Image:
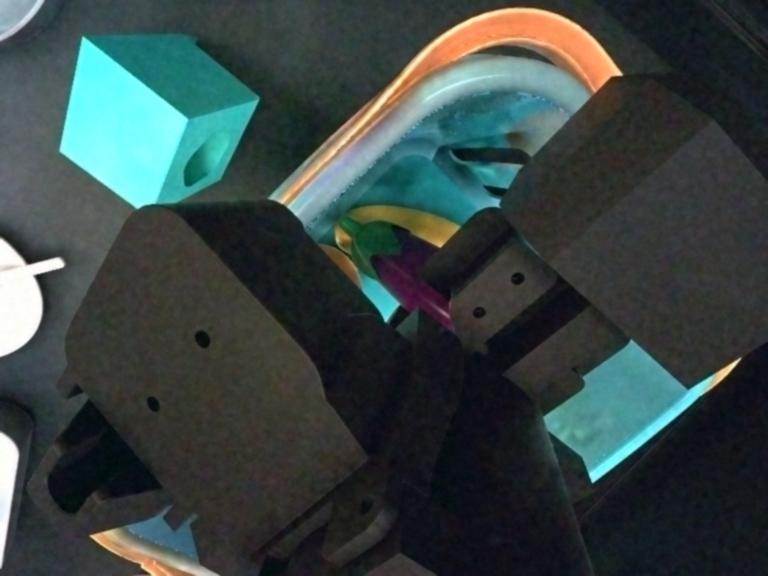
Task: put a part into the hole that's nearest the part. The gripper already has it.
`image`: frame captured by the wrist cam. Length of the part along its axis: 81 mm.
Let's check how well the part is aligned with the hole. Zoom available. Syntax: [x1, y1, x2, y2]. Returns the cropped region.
[140, 0, 540, 400]
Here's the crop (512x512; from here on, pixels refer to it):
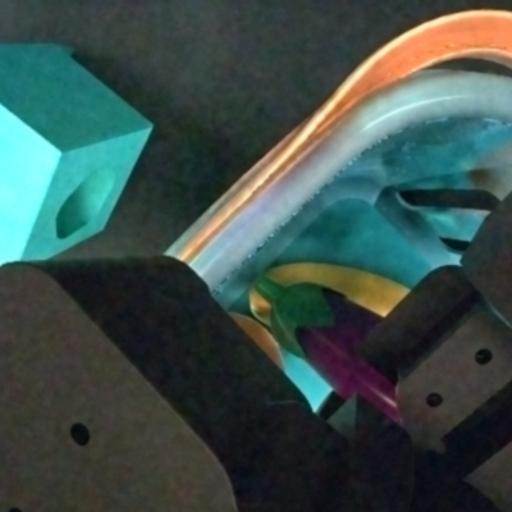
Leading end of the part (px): [257, 281]
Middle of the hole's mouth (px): [85, 202]
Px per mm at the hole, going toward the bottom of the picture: 3.0
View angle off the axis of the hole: 71 deg
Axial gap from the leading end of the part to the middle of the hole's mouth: 60.9 mm
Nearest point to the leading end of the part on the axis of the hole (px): [231, 316]
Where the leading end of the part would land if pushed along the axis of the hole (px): [111, 165]
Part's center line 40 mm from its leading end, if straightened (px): [346, 352]
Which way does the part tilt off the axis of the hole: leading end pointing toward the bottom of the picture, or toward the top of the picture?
Down
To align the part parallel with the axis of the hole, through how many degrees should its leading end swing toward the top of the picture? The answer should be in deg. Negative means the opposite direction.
3
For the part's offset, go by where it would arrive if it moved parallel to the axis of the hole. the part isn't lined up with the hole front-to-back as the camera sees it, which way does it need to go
back, away from the camera
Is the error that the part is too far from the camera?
No
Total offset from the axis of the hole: 15.2 mm
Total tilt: 3 deg
